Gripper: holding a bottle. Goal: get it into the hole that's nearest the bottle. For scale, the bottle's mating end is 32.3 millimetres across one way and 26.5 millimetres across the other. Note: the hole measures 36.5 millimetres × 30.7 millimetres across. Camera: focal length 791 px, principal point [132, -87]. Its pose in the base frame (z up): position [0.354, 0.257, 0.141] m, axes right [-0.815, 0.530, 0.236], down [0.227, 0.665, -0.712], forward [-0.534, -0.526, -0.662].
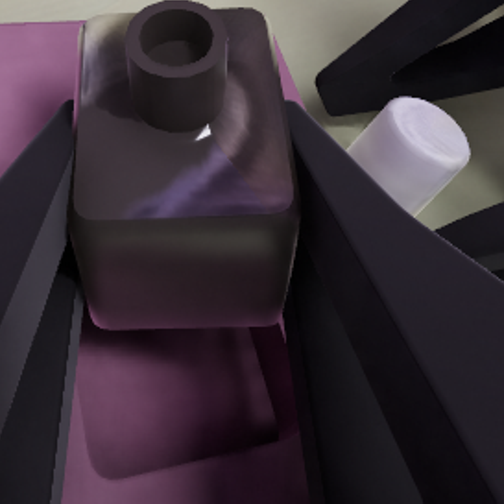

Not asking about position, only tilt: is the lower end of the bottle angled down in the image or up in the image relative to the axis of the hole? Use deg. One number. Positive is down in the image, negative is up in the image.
2
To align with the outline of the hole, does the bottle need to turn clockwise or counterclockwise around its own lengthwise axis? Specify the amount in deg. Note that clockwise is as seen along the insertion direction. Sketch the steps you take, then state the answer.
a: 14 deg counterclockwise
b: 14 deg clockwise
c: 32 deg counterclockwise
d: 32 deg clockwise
Across its lower end, its midline runs from [94, 220] to [271, 218]
Matched to the hole, that would run from [95, 240] to [266, 199]
So it's rolled about 14° clockwise
Answer: a
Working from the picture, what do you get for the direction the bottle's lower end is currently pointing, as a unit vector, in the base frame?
[-0.20, 0.17, -0.96]
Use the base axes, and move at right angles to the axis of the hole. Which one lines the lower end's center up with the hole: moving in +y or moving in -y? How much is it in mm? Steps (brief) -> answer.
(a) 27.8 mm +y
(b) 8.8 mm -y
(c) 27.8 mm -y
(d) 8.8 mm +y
Move right ≈ -0.5 mm, along [-0.84, 0.55, 0.00]
Move down in the image ≈ 10.8 mm, along [0.55, 0.84, 0.00]
y: -0.5 × 0.55 + 10.8 × 0.84 = 8.8 mm
Answer: d
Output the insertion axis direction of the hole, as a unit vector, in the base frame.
[0.00, 0.00, -1.00]
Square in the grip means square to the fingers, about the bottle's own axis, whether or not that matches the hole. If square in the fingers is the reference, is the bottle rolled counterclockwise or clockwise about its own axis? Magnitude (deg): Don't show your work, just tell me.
counterclockwise, 1 deg
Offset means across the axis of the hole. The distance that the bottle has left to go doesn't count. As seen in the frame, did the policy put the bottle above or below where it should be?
Above
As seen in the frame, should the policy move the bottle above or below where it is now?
Below
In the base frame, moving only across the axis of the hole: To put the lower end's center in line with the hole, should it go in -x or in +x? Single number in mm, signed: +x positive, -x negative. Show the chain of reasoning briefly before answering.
Move right ≈ -0.5 mm, along [-0.84, 0.55, 0.00]
Move down in the image ≈ 10.8 mm, along [0.55, 0.84, 0.00]
x: -0.5 × -0.84 + 10.8 × 0.55 = 6.4 mm
Answer: 6.4
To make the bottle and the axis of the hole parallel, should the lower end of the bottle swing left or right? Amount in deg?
left, 15 deg
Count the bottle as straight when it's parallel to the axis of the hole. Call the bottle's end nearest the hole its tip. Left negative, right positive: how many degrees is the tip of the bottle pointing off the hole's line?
15°
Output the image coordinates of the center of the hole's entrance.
[172, 308]
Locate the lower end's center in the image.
[182, 219]
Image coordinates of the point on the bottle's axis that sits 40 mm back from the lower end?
[185, 44]
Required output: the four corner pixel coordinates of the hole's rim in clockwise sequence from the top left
[47, 197], [231, 178], [316, 433], [92, 485]
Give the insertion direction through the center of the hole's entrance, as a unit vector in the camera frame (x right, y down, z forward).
[-0.24, 0.71, 0.66]
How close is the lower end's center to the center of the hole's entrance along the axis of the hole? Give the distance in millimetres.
4.9 mm
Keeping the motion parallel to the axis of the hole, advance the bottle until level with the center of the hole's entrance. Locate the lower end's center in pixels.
[173, 234]
